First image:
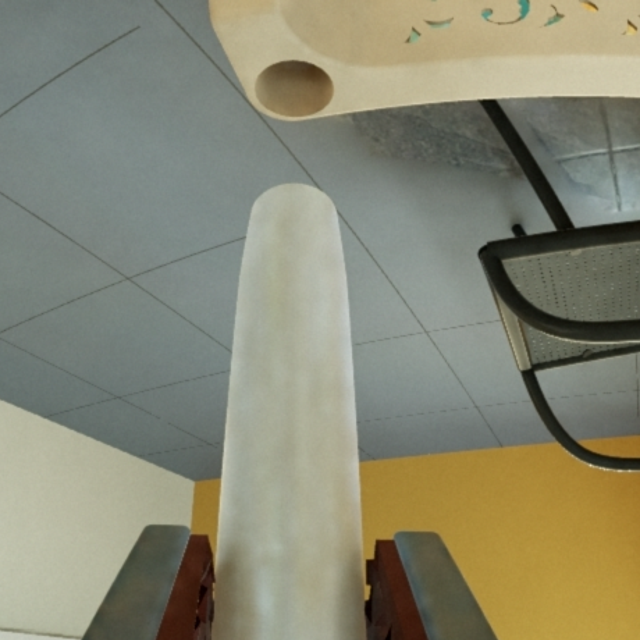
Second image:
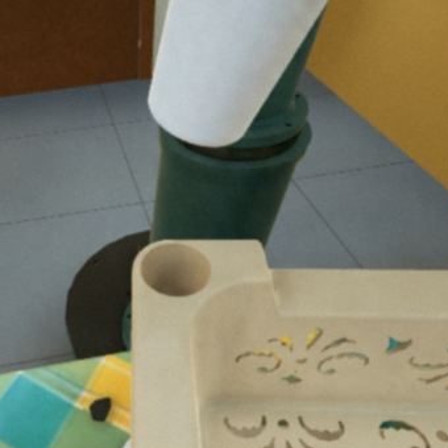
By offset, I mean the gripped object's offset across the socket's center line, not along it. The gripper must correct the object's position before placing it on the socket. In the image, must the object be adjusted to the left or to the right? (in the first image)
To the left
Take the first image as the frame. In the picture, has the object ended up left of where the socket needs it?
No
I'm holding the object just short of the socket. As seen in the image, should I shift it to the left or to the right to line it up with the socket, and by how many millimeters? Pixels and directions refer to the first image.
To the left, 1.7 mm
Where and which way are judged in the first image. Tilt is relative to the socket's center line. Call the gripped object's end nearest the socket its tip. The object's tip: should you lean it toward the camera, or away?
toward
